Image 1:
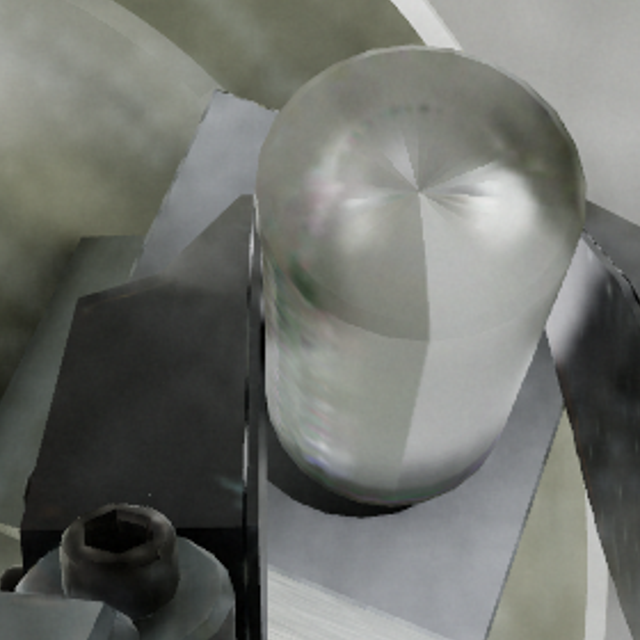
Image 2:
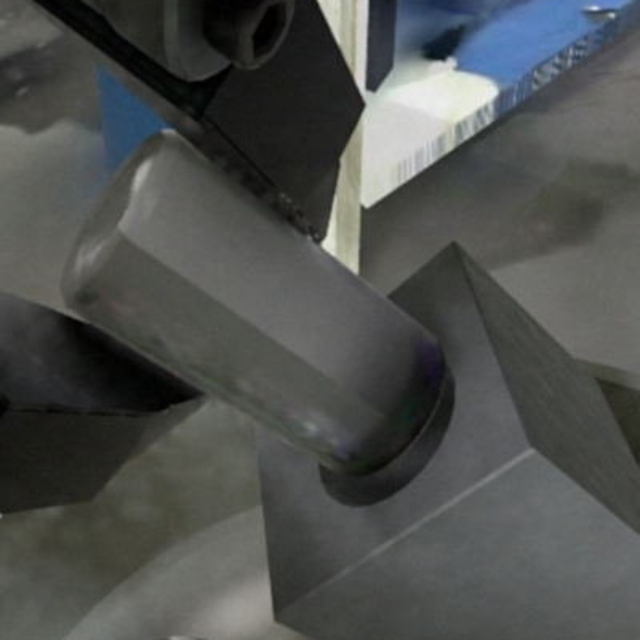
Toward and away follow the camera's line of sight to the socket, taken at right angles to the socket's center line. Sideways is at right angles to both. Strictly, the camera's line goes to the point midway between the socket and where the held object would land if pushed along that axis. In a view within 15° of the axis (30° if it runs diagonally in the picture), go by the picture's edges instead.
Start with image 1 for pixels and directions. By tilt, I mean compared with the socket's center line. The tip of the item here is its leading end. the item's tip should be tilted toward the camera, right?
no

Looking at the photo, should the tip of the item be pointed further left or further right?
It should be pointed further left.

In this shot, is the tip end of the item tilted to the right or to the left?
It's tilted to the right.

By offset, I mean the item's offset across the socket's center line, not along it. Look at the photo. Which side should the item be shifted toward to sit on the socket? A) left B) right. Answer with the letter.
A

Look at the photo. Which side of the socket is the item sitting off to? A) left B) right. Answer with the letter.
B

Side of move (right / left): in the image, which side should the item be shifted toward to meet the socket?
Left
